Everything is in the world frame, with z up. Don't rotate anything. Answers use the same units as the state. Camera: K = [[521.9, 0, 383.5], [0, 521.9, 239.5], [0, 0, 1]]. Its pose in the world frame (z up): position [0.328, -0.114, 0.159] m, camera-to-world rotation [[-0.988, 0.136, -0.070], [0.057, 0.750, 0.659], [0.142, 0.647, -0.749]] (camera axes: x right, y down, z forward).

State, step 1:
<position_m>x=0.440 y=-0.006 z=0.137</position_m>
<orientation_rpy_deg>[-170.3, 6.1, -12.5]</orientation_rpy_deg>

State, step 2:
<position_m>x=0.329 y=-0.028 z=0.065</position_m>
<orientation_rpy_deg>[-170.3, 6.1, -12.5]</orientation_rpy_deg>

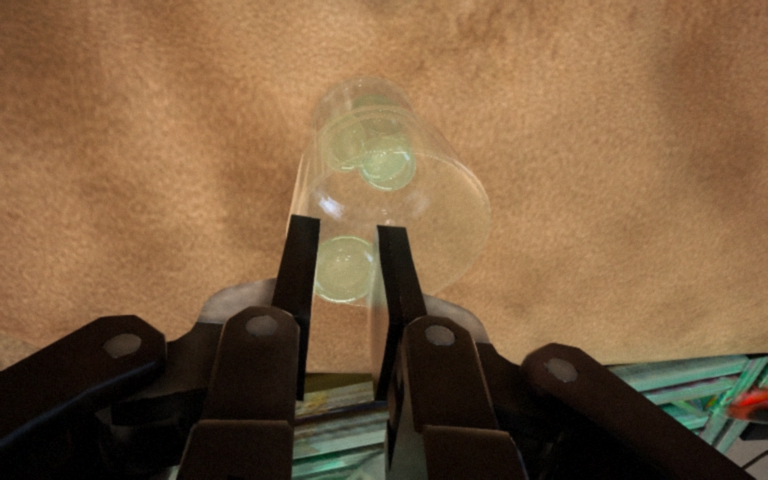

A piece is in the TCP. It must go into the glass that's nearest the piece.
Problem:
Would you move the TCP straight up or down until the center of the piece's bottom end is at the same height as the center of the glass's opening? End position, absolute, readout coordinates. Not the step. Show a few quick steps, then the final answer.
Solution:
Now at x=0.329 y=-0.028 z=0.065
Move by x=0.000 y=0.000 z=-0.003
x: 0.329 + 0.000 = 0.329
y: -0.028 + 0.000 = -0.028
z: 0.065 - 0.003 = 0.062
=> x=0.329 y=-0.028 z=0.062
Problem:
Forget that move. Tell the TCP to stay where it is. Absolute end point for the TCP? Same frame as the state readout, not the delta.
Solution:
x=0.329 y=-0.028 z=0.065
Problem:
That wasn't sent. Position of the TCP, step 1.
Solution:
x=0.440 y=-0.006 z=0.137
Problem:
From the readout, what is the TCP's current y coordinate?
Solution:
-0.028 m
